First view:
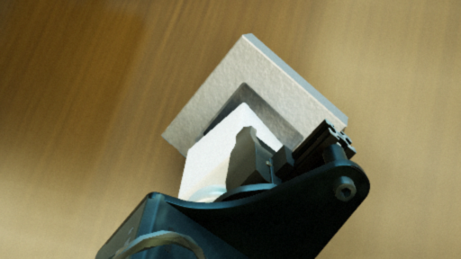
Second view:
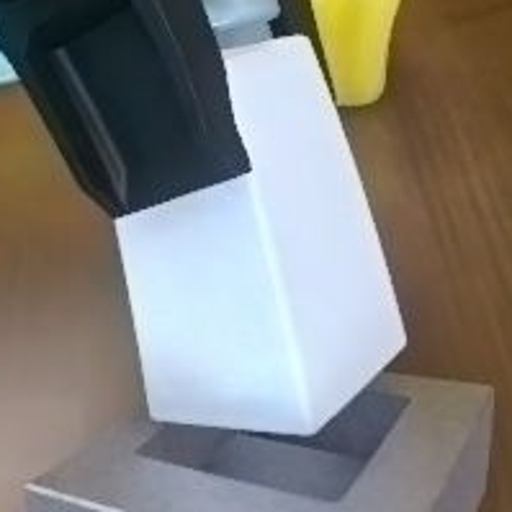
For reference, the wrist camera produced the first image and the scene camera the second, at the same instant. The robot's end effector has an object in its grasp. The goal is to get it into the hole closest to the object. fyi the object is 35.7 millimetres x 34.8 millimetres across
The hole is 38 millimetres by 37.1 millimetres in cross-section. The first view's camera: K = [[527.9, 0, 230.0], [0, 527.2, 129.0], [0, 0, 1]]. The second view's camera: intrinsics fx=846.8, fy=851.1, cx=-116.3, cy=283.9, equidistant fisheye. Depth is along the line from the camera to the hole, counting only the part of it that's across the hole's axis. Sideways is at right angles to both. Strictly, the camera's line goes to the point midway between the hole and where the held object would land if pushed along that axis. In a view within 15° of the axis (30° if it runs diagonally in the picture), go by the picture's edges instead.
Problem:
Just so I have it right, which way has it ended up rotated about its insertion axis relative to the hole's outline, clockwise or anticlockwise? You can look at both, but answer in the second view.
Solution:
Clockwise
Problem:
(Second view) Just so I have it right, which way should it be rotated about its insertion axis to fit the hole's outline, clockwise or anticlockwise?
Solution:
Anticlockwise
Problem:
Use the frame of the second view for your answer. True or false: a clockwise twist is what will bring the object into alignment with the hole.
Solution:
False
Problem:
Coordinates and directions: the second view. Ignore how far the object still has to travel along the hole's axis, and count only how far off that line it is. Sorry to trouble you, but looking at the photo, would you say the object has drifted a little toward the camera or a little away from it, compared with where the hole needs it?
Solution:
away
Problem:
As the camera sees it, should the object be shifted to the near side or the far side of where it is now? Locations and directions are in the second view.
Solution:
the near side
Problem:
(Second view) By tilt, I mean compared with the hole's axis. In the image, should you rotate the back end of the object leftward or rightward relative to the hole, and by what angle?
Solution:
Rightward, 10°
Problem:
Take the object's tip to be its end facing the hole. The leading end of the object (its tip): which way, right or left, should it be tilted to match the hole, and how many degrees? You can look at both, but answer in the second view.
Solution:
Left, 10°
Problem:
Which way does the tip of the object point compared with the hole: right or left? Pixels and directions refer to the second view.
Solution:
Right
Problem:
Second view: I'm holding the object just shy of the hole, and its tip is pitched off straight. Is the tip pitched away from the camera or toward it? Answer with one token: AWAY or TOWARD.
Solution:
TOWARD
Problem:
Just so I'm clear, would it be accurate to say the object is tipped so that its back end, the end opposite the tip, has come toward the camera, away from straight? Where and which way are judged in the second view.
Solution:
No
